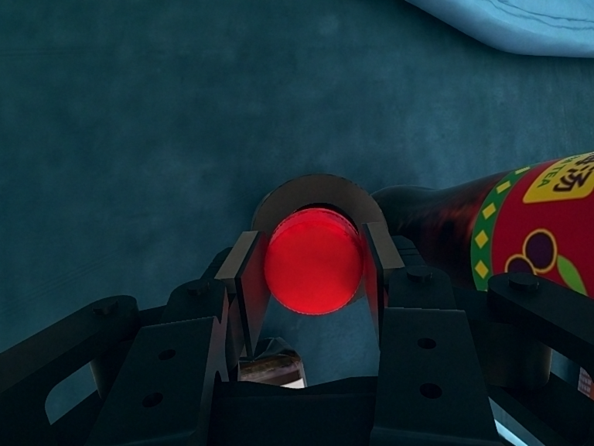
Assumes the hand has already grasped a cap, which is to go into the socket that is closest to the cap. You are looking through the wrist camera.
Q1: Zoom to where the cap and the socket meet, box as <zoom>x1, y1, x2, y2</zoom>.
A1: <zoom>240, 190, 390, 340</zoom>
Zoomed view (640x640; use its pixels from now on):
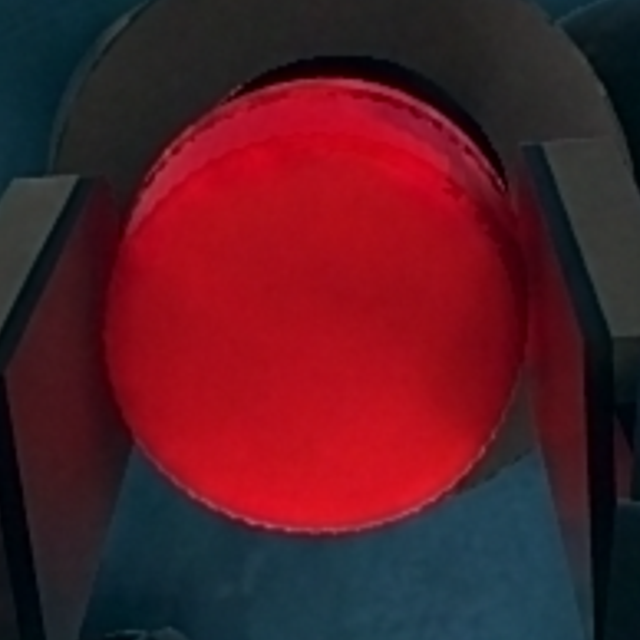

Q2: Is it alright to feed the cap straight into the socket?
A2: Not yet. Tilt the cap's tail end 2.6° left and 9.8° up in the image, pivoting on its leading end. Then guide it straight in.
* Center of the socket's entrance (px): (336,229)
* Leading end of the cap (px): (322,270)

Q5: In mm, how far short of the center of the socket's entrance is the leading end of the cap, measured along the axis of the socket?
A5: Hard to tell when looking along the axis: about 18 to 35 mm. A side view would help.
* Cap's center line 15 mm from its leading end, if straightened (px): (309,305)
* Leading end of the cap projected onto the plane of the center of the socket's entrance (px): (336,232)
